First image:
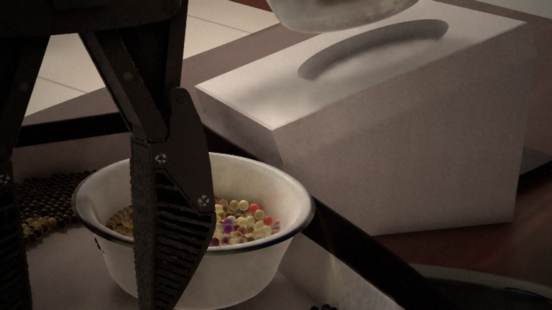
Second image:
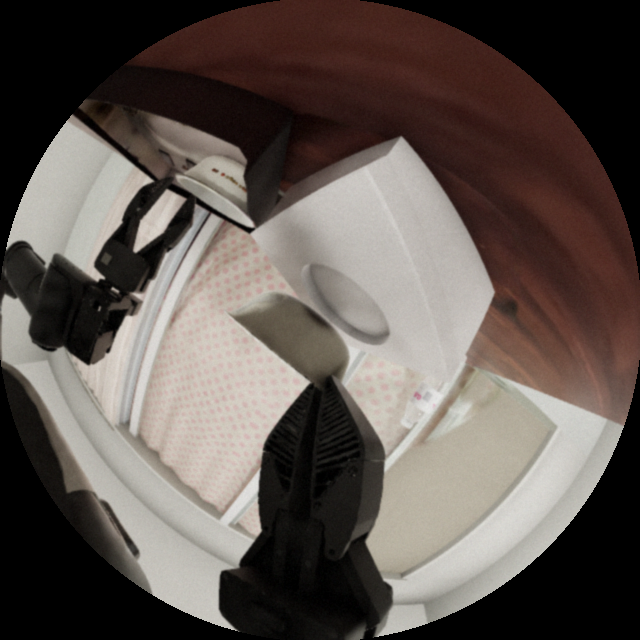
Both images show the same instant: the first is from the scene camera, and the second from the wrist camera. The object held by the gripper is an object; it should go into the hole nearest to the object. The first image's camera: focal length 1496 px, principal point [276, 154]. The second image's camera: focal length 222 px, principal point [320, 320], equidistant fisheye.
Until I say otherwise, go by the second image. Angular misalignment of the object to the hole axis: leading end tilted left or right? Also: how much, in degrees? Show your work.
Leading end at [313, 319]
30 mm back along its center line: [289, 349]
If it were straight, that would be at [287, 347]
The difference has a component of 2.7 px right
At about 1.32 px/mm, that's 2.7 / 1.32 = 2.0 mm
Its tail end leans asin(2.0 / 30) = 4° that way, so its leading end points left
Answer: 4° left
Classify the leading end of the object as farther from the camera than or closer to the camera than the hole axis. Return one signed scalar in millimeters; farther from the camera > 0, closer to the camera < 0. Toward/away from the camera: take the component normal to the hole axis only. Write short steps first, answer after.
The second image: leading end at [313, 319], hole at [342, 307]
The first image: leading end at [358, 19], hole at [371, 48]
Let g be the gap along the axis, d the offset away from the second image's camera, and s the offset to the right in the second image
s ≈ -10.6 mm
In the second image it looks 21.9 mm out along the axis: 0.92 g + 0.39 d + 0.01 s = 21.9
In the first image it looks -2.0 mm across the axis (right is positive): 0.76 d + 0.66 s = -2.0
Solving: g = 21.1 mm, d = 6.6 mm
Answer: 6.6
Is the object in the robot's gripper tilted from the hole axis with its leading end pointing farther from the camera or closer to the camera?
closer
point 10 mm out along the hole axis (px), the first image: [366, 31]
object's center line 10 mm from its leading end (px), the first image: [354, 1]
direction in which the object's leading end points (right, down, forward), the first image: [0.25, 0.93, 0.26]
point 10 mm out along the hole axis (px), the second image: [334, 316]
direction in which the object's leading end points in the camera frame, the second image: [0.61, -0.75, 0.26]
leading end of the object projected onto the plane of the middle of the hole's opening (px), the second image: [330, 301]
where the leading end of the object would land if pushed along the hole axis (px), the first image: [370, 55]
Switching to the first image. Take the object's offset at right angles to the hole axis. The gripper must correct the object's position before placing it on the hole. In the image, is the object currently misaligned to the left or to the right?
To the left
